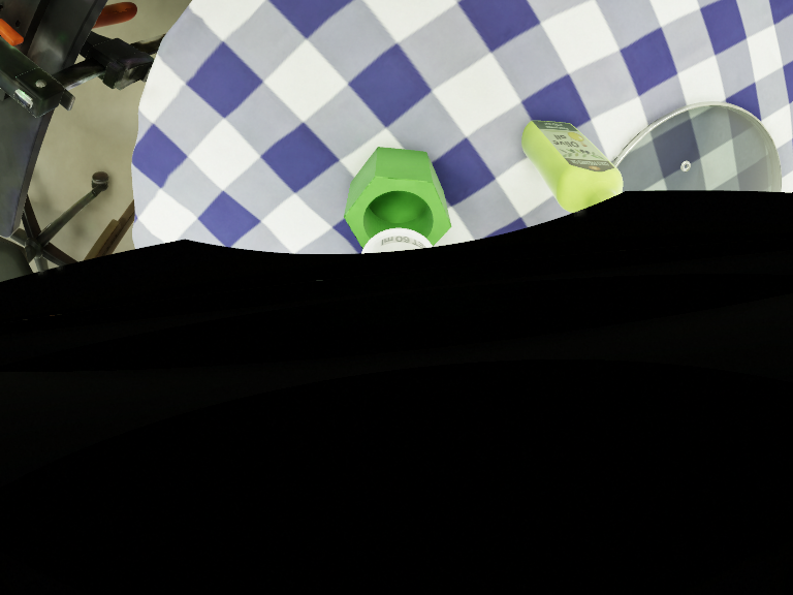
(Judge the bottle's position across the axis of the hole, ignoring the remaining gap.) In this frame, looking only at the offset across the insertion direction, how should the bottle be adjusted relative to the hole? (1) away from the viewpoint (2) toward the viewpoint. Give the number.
2
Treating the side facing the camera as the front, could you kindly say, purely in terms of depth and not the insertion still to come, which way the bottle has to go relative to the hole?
Toward the front
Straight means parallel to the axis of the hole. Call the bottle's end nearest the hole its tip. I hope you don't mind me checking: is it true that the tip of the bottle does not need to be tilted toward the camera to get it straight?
No
